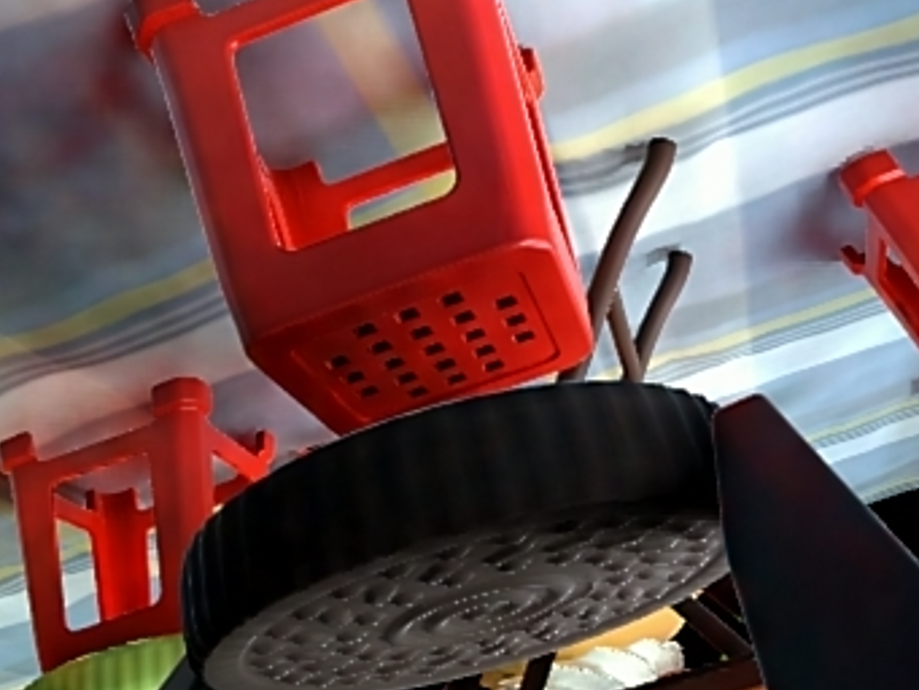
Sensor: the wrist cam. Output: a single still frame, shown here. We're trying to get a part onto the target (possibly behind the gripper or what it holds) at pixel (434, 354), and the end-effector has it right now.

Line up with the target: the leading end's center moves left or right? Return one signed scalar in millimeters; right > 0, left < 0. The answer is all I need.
1.1
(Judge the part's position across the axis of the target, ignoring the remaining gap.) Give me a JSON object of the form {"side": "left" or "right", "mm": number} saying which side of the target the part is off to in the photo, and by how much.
{"side": "left", "mm": 1.1}
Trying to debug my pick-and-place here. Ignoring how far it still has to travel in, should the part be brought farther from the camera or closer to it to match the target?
Farther
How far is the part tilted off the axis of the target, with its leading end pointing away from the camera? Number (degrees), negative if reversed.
0.7
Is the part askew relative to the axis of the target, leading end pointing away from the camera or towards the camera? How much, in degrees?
Away, 0.7°
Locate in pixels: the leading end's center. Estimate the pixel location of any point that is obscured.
[462, 508]
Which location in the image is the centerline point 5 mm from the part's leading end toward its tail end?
[477, 570]
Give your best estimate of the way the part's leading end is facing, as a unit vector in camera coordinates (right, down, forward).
[-0.22, -0.78, 0.59]
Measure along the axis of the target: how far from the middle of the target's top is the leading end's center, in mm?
15.2 mm
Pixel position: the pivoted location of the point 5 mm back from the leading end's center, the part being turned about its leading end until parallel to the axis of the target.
[478, 570]
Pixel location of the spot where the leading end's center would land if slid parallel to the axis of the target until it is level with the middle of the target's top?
[419, 343]
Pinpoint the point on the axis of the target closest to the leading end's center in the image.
[477, 516]
